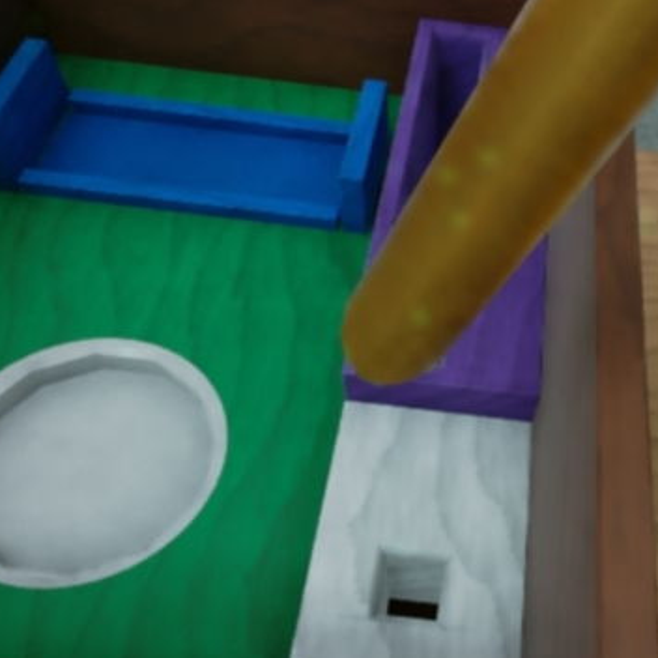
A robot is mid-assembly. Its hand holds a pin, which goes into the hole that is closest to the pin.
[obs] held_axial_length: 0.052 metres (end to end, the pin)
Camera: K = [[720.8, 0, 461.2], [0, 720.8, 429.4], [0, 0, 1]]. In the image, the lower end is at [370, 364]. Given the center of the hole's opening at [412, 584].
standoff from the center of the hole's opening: 42.9 mm

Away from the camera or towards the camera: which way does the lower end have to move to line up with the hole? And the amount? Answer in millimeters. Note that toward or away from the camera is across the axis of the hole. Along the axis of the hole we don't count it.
away, 0.1 mm

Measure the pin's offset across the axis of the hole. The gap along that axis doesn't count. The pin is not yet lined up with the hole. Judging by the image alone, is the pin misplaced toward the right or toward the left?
Toward the left

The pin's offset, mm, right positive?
-3.1 mm

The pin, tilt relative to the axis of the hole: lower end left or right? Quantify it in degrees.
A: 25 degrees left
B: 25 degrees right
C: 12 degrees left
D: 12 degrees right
A

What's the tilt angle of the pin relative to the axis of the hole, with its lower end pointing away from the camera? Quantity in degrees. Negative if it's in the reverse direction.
-1
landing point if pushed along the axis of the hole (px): [384, 586]
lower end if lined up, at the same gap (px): [420, 363]
